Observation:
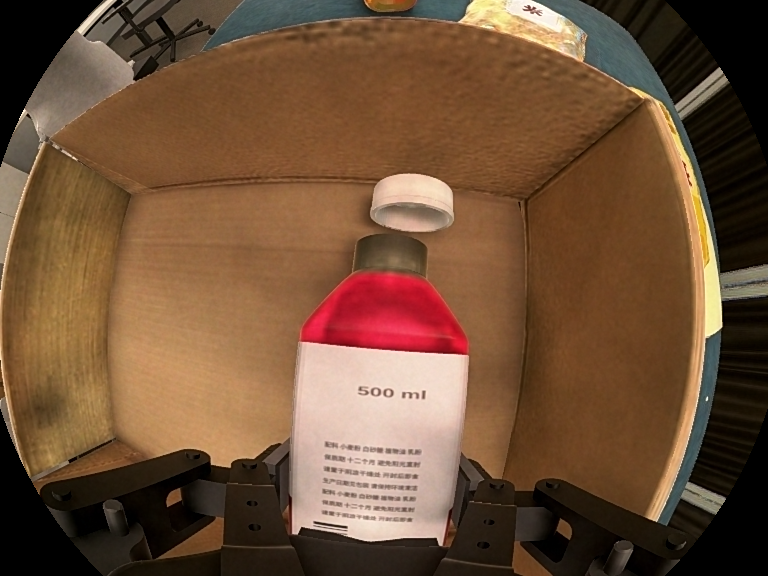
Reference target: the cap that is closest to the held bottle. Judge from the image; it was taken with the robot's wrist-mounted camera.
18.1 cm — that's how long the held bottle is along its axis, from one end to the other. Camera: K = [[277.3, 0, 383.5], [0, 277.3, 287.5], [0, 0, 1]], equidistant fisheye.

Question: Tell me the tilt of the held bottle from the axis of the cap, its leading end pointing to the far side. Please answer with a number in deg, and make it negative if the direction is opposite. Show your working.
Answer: If it were straight, the held bottle would be seen about 76° from end-on
It's seen about 67° from end-on
Its tail end leans 76 - 67 = 9° to the near side, so its leading end points to the far side
=> 9

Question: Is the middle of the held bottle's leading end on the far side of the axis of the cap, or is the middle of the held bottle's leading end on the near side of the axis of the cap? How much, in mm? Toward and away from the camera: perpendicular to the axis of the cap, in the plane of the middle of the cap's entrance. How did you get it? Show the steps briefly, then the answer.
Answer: Leading end at (391, 250), cap at (411, 219)
Gap along the axis ≈ 17.4 mm
Pushed straight in, it lands at (394, 216)
Its miss has a component of 1.4 px to the near side
Scale that way ≈ 0.7 px/mm
Offset = 1.4 / 0.7 = 2.0 mm
=> 2.0 mm to the near side
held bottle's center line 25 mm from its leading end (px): (387, 300)
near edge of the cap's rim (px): (414, 204)
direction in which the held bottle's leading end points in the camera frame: [0.08, -0.96, 0.27]
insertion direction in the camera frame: [0.09, -0.99, 0.10]
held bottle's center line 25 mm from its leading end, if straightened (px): (387, 301)
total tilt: 10°
